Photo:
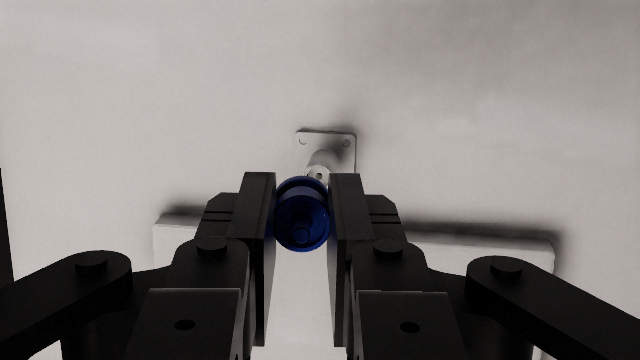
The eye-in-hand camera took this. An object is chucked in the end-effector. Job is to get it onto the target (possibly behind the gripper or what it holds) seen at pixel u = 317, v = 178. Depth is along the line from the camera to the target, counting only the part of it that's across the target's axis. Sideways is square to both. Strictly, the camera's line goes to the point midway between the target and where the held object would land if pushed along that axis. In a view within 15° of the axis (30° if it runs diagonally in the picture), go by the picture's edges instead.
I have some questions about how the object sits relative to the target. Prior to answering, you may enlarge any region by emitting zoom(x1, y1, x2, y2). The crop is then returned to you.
zoom(220, 130, 370, 280)
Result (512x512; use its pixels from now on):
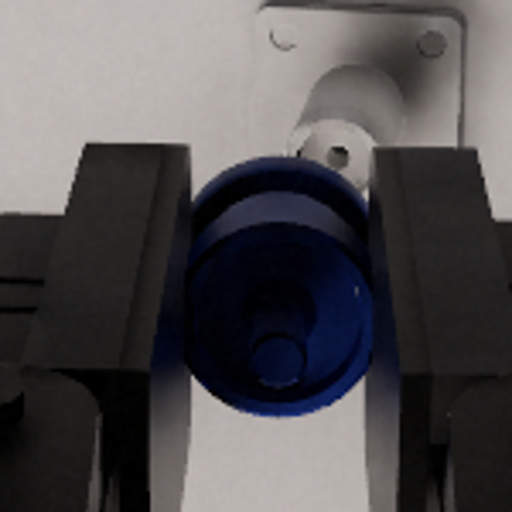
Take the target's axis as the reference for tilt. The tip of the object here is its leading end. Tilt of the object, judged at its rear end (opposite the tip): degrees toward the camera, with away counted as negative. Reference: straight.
5°
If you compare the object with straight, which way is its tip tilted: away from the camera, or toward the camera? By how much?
Away from the camera, 5 degrees
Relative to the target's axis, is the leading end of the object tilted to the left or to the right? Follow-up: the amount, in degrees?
6 degrees left
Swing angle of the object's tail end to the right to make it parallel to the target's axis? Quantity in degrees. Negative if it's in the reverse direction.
-6
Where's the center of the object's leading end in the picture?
(279, 253)
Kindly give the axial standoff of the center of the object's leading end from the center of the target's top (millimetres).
25.3
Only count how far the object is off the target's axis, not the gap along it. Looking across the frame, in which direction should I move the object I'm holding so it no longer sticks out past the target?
To the right.
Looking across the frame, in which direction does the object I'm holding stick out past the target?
To the left.
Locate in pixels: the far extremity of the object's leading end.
(243, 344)
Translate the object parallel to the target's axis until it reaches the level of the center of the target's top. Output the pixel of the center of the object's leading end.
(326, 142)
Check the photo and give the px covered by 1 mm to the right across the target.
12.7
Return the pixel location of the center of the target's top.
(334, 166)
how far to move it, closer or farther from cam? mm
farther, 1.6 mm
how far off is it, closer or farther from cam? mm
closer, 1.6 mm
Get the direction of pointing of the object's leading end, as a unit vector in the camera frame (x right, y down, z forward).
[-0.02, -0.27, 0.96]
